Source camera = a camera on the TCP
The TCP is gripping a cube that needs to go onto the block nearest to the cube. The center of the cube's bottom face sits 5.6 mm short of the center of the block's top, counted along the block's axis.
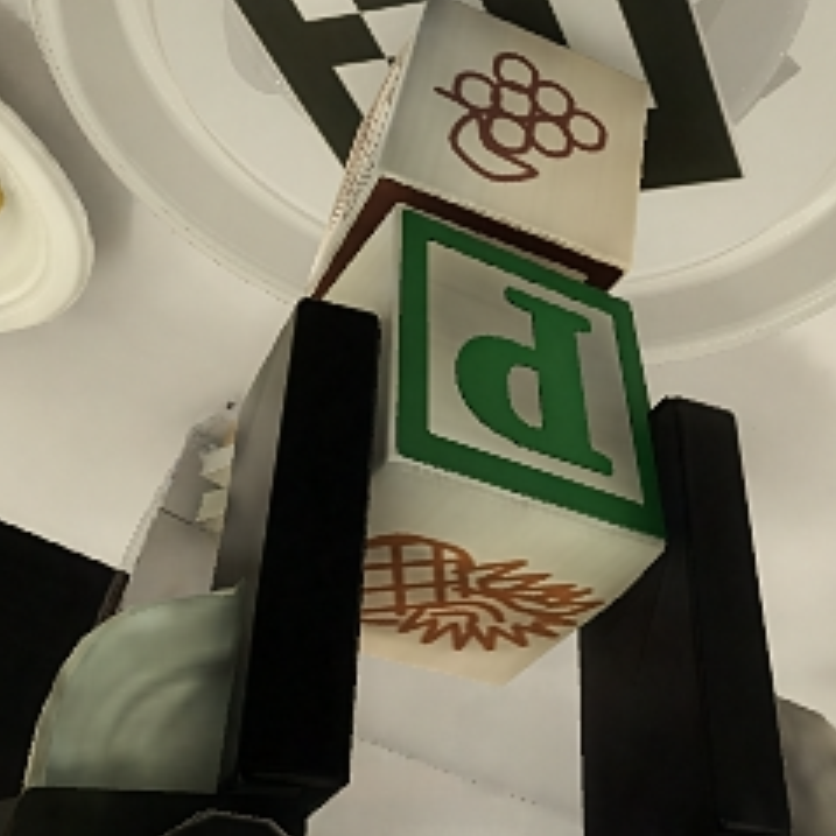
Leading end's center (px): (448, 334)
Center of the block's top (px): (456, 291)
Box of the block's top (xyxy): [297, 169, 635, 388]
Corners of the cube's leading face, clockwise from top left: (397, 199), (635, 300), (488, 443), (265, 368)
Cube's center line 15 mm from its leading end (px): (450, 451)
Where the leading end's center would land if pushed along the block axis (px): (457, 292)
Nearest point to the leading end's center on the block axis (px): (447, 333)
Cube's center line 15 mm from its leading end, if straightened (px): (420, 460)

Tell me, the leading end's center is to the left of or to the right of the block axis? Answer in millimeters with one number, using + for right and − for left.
0.1

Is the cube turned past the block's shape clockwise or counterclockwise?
clockwise

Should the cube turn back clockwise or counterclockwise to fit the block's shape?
counterclockwise

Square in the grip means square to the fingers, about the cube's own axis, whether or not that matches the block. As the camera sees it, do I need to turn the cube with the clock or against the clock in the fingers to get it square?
against

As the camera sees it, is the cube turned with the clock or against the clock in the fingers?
with

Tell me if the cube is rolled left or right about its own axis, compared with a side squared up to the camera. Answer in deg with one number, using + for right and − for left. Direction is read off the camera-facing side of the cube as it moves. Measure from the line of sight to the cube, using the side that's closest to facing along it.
32

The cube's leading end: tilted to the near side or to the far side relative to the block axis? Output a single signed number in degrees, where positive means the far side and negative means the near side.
10

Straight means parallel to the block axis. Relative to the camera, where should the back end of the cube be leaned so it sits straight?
Away from the camera
